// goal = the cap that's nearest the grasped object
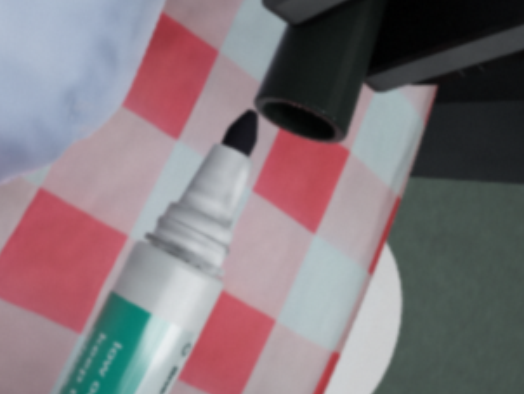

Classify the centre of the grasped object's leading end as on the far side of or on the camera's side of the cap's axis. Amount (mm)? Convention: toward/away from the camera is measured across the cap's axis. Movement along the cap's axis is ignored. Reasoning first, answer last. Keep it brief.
Leading end at [253, 111], cap at [299, 121]
Gap along the axis ≈ 2.1 mm
Pushed straight in, it lands at [257, 99]
Its miss has a component of 3.9 px towards the camera
Scale that way ≈ 1.96 px/mm
Offset = 3.9 / 1.96 = 2.0 mm
Answer: Camera's side, 2.0 mm
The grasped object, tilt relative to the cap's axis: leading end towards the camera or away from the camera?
Towards
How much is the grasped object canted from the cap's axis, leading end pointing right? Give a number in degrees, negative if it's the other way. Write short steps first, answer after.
Leading end at [253, 111]
30 mm back along its center line: [171, 280]
If it were straight, that would be at [180, 284]
The difference has a component of 10.5 px left
At about 6.4 px/mm, that's 10.5 / 6.4 = 1.6 mm
Its rear end leans asin(1.6 / 30) = 3° that way, so its leading end points right
Answer: 3
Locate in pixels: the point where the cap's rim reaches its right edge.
[334, 136]
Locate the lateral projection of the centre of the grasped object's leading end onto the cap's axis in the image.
[294, 132]
